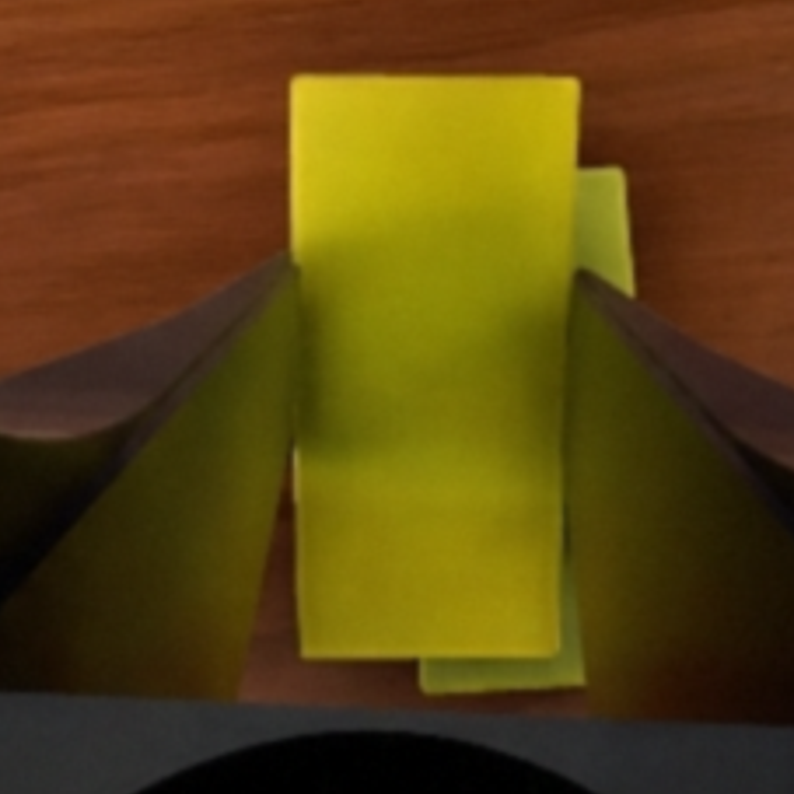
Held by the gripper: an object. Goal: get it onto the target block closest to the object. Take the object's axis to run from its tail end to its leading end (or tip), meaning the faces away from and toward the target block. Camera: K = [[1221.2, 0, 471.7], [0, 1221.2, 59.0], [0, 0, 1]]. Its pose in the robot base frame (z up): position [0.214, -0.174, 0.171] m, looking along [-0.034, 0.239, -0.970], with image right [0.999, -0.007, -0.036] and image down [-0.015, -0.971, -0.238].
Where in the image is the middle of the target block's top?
x=526, y=418

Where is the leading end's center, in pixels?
x=433, y=376

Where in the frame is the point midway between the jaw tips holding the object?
x=426, y=287

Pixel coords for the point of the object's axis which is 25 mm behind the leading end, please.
x=435, y=378

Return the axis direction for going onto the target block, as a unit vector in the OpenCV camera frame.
[0.04, 0.24, 0.97]

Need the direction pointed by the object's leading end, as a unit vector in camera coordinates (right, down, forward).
[-0.04, 0.25, 0.97]

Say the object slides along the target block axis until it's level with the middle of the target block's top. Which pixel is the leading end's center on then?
x=437, y=375

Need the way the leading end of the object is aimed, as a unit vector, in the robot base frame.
[-0.08, -0.01, -1.00]

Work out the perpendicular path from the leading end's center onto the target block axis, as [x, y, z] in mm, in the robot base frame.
[10.8, -5.1, 0.0]

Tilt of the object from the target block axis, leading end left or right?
Left

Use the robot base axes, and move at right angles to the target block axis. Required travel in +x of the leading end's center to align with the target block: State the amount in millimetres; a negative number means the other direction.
+10.8

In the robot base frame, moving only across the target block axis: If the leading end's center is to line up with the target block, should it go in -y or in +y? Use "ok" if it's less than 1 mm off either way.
-y

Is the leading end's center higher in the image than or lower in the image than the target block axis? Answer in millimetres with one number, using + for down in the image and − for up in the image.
-5.0

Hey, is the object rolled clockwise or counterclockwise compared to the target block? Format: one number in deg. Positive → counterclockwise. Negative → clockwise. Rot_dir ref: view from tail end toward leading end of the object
-3

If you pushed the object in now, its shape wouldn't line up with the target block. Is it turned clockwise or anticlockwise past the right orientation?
It's turned clockwise past it.
